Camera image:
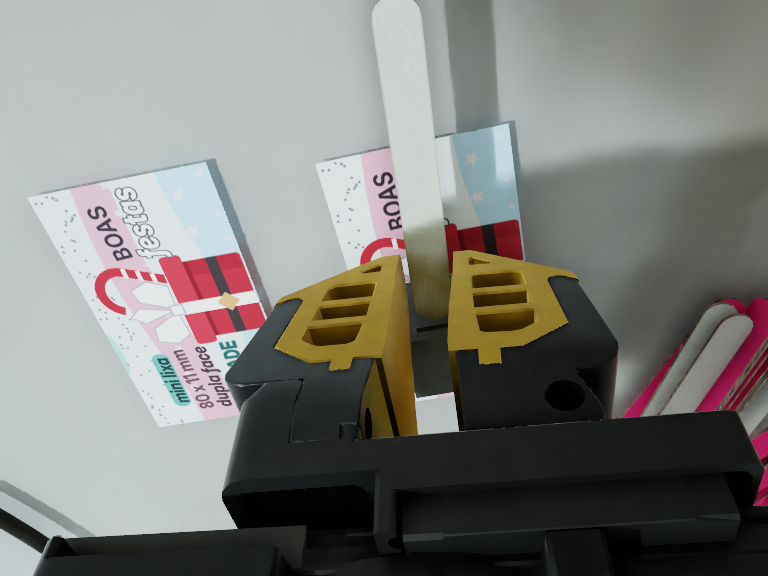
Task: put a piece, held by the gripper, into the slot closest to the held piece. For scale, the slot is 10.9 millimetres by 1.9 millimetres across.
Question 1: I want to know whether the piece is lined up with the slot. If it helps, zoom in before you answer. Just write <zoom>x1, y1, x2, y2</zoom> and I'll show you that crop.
<zoom>360, 200, 530, 370</zoom>
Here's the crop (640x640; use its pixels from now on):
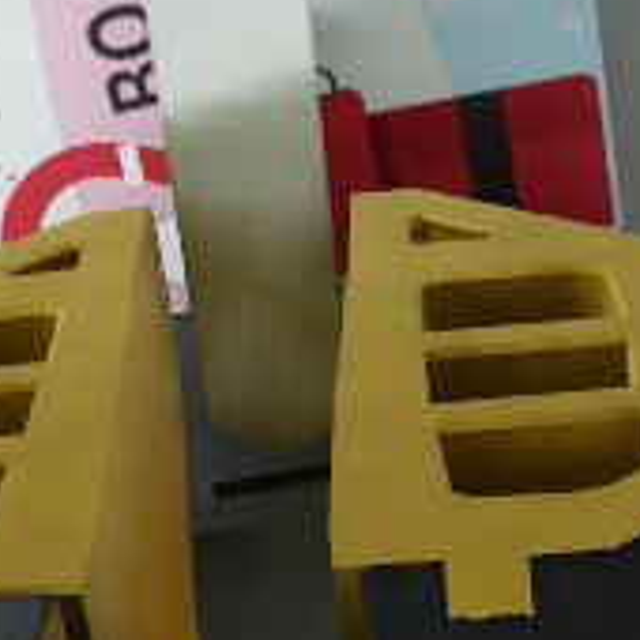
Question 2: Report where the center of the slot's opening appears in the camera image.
(288, 478)
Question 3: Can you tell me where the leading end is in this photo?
(283, 443)
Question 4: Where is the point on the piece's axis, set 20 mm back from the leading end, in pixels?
(252, 203)
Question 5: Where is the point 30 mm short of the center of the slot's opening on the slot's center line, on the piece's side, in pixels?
(206, 116)
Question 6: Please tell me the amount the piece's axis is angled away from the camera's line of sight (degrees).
52
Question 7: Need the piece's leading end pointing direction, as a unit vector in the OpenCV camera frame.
[0.14, 0.81, 0.57]
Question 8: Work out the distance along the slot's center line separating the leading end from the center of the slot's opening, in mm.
1.3
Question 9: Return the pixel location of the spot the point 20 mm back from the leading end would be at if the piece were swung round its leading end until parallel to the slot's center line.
(230, 209)
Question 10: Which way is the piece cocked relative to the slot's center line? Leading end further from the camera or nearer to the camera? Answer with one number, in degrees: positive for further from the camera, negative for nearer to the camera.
-1
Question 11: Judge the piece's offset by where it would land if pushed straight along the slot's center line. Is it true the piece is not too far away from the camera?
No
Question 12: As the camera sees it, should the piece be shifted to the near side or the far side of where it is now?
the near side
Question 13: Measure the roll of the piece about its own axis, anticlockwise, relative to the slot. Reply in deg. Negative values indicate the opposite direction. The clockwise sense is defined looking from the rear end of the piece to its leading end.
0
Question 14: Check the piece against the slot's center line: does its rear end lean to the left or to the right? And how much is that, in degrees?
4 degrees right
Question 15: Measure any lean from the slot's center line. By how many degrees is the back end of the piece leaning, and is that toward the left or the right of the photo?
4°, toward the right.
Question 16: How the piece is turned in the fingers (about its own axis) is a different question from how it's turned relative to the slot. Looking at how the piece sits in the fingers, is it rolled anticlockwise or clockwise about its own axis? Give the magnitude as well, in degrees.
3 degrees anticlockwise
